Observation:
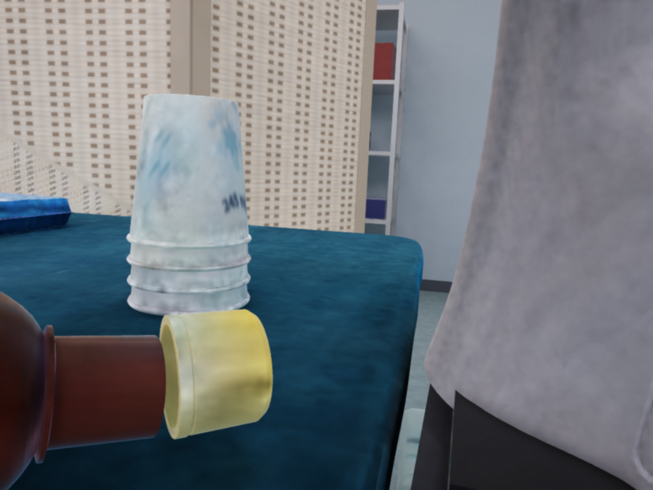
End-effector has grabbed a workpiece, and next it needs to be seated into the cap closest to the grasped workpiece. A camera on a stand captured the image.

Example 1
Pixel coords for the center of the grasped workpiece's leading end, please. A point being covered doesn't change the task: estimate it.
(153, 385)
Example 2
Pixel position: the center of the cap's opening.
(168, 375)
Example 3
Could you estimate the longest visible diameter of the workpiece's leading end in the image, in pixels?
102 px
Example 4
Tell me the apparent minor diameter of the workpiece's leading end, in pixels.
26 px
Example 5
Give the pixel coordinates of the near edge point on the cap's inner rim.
(177, 374)
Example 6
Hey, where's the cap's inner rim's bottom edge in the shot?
(172, 428)
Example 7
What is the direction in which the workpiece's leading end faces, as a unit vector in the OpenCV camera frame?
[0.84, 0.08, 0.54]
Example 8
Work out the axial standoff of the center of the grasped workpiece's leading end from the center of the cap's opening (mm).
4.0 mm
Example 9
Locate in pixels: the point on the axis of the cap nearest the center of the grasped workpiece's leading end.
(152, 378)
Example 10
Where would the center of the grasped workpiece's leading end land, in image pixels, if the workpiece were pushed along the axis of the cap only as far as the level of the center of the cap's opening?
(169, 382)
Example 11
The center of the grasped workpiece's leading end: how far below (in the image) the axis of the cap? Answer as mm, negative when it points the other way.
1.8
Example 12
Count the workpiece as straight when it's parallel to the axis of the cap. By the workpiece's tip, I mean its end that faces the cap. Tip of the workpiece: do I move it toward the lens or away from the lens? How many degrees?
Toward the lens, 7°
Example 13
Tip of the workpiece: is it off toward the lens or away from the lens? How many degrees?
Away from the lens, 7°
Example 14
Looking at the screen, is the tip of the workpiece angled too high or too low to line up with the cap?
Too low
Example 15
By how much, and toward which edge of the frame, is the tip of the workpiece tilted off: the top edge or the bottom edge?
5° toward the bottom edge
